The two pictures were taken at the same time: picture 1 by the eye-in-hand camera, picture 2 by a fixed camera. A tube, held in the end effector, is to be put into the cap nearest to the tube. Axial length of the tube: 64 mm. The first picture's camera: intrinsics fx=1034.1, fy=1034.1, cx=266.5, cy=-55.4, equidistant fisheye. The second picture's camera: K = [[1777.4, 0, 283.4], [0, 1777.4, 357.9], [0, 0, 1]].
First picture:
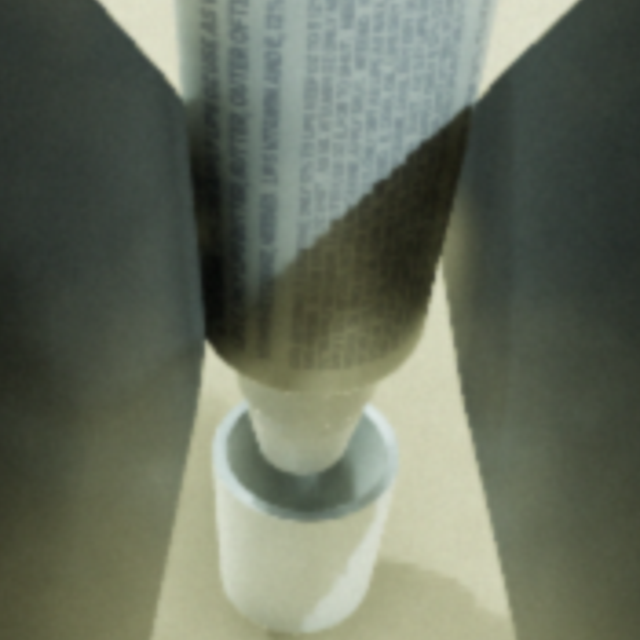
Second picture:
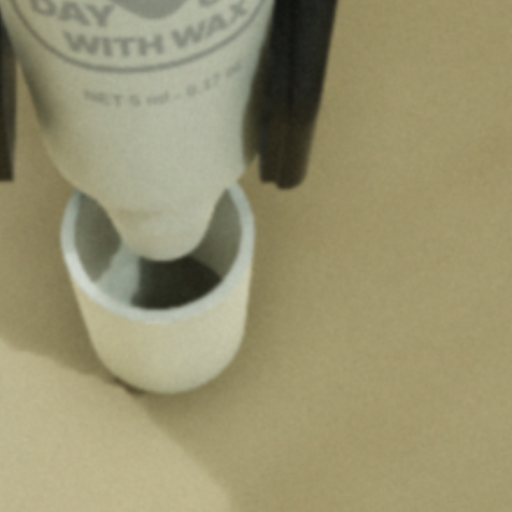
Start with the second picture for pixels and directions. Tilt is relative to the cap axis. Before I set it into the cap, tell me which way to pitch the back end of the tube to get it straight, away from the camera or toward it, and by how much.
Toward the camera by 4°
